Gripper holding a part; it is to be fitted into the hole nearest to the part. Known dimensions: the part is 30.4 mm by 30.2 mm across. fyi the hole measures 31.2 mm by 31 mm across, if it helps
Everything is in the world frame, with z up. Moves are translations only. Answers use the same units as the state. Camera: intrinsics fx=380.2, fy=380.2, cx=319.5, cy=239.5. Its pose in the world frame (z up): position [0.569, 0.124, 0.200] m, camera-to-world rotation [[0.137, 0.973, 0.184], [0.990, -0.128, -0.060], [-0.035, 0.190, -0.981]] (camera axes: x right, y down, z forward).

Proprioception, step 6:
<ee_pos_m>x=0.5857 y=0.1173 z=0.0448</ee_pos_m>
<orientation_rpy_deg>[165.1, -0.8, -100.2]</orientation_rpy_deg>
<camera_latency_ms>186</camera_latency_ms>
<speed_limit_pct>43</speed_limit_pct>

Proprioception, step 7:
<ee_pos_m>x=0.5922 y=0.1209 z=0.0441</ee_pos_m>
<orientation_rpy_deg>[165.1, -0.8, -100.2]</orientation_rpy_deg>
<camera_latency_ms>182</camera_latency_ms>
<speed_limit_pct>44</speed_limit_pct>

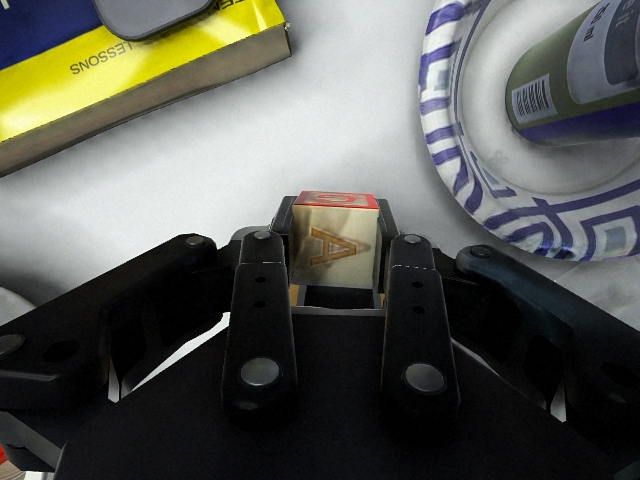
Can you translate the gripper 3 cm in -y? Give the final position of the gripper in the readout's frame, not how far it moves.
x=0.5922 y=0.0909 z=0.0441

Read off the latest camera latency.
182 ms
